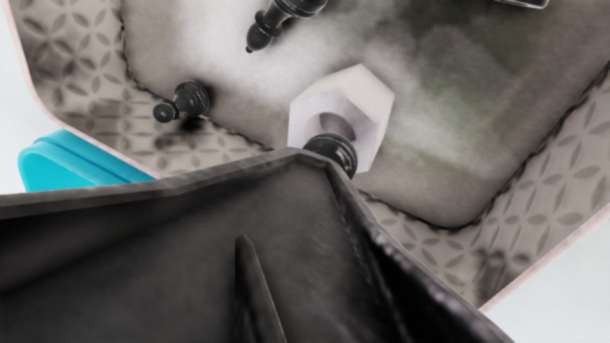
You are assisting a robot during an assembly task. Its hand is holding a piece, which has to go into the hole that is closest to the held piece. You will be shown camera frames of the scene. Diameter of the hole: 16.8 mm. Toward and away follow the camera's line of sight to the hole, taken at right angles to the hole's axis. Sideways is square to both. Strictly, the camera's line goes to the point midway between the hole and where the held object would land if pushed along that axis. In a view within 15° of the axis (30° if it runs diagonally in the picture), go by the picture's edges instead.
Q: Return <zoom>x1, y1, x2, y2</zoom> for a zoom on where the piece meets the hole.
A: <zoom>250, 80, 390, 220</zoom>
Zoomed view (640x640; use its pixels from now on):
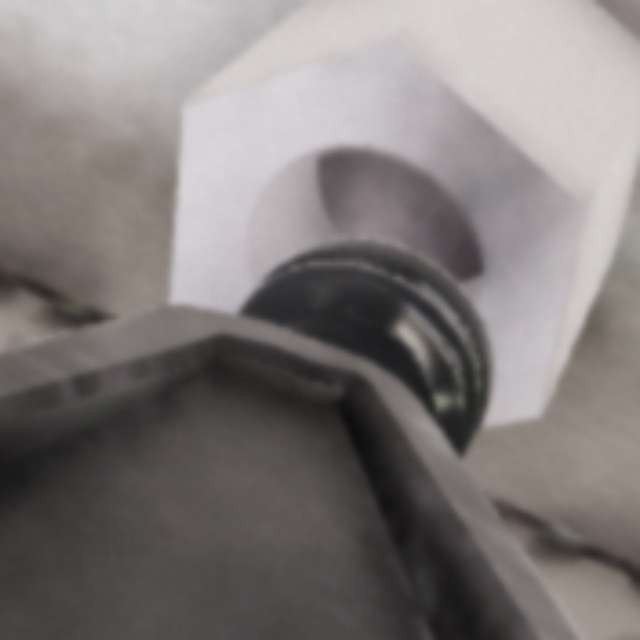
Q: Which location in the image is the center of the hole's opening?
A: [361, 264]
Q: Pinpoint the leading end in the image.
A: [370, 353]
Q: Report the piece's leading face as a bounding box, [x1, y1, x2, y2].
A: [250, 234, 498, 465]
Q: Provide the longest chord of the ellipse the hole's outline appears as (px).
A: 250 px
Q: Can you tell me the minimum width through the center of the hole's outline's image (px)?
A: 215 px
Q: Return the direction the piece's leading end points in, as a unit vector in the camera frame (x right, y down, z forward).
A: [0.38, -0.50, 0.78]
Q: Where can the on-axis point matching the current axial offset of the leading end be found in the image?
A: [305, 339]
